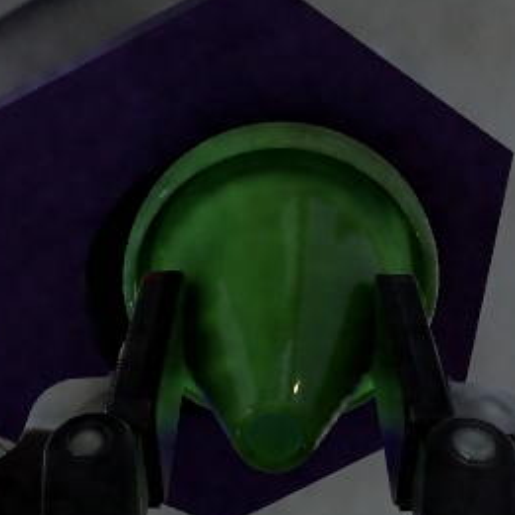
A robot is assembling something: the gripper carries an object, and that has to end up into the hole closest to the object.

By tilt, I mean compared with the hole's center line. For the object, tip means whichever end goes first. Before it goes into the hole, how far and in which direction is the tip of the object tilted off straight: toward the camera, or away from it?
8° away from the camera
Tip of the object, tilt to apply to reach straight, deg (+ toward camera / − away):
8°
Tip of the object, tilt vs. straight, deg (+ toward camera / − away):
-8°
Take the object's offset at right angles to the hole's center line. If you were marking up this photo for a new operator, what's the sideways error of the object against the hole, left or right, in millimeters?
Right, 10.9 mm
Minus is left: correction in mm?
-10.9 mm
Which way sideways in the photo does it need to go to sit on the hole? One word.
left
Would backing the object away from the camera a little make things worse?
No
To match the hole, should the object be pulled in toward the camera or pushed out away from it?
Pushed out
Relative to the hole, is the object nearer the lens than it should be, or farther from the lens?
Nearer
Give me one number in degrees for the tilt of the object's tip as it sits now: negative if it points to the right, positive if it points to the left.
-9°
